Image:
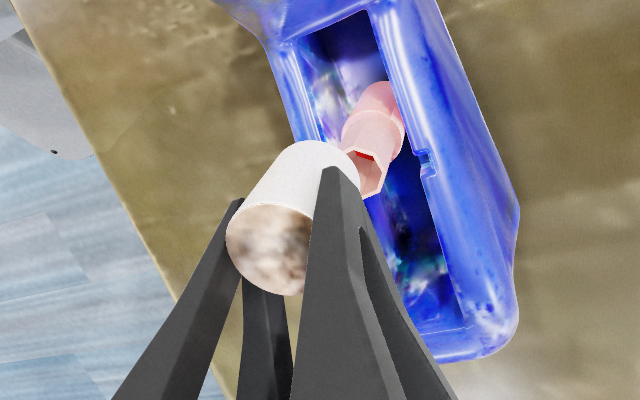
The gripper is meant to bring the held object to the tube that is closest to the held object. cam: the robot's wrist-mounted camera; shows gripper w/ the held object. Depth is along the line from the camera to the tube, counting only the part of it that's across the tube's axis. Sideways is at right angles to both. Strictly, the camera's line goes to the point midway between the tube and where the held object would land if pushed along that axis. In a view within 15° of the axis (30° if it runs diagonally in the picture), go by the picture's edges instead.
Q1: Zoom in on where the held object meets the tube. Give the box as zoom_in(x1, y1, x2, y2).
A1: zoom_in(170, 20, 430, 280)
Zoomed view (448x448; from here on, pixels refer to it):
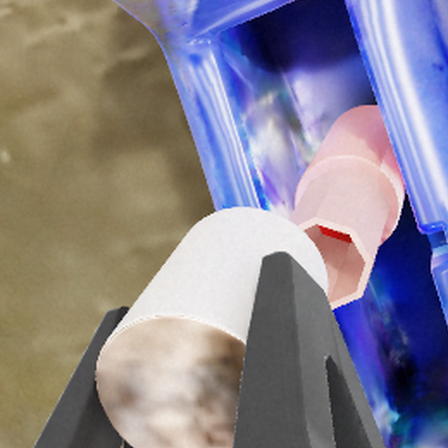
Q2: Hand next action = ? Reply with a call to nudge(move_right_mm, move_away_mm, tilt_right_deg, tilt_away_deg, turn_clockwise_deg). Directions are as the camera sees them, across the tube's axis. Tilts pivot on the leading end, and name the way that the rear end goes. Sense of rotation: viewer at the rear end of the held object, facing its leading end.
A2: nudge(10.4, 8.1, 0, -1, 0)
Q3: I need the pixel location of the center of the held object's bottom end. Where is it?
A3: [252, 278]
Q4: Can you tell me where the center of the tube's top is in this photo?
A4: [321, 265]
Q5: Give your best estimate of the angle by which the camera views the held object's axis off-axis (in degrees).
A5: 31°
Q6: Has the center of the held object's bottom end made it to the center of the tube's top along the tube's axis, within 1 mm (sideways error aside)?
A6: No
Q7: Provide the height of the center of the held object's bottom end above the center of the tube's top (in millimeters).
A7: 31.1 mm
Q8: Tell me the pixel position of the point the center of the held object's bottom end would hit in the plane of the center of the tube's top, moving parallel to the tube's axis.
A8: [290, 209]
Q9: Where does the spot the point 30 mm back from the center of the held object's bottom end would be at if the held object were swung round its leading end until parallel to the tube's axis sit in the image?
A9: [198, 372]
